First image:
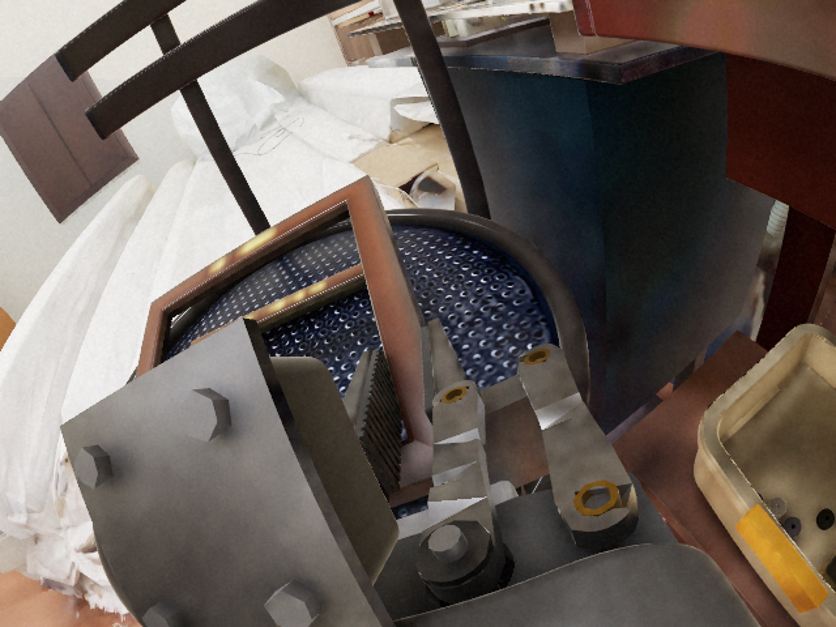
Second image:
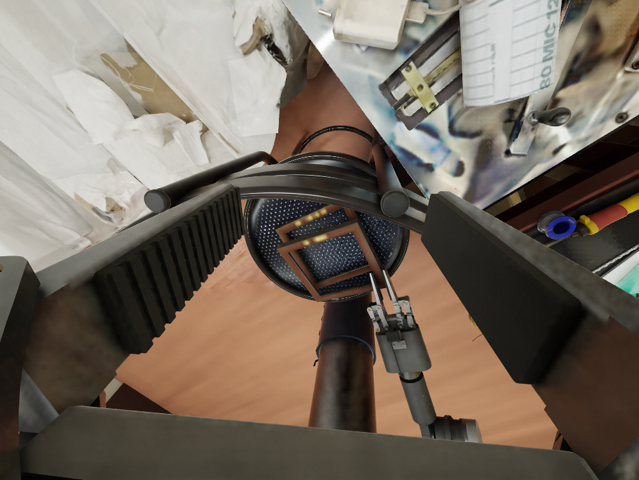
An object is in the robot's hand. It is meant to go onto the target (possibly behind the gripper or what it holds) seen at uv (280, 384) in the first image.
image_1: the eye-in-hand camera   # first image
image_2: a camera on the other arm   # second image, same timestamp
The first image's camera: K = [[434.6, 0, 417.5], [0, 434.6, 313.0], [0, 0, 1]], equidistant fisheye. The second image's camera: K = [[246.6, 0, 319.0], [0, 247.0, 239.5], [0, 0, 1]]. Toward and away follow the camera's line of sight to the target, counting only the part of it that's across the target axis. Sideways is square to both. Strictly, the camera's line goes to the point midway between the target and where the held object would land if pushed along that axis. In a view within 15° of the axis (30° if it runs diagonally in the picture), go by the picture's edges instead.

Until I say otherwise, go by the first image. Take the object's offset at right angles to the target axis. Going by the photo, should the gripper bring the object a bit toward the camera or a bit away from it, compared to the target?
A bit away from the camera, 22.9 mm.
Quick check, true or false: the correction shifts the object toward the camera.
False
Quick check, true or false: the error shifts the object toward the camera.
True
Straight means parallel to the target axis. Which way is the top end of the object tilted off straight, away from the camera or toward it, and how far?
Toward the camera, 6 degrees
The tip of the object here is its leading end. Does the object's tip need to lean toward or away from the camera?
It needs to lean toward the camera.
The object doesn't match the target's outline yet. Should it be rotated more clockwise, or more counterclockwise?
It should be rotated more counterclockwise.
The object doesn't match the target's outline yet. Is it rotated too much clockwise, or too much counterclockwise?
It's rotated too much clockwise.
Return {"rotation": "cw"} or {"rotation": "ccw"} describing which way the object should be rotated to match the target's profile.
{"rotation": "ccw"}
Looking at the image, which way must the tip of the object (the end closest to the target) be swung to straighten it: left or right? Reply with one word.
left
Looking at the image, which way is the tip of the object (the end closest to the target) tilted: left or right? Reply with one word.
right
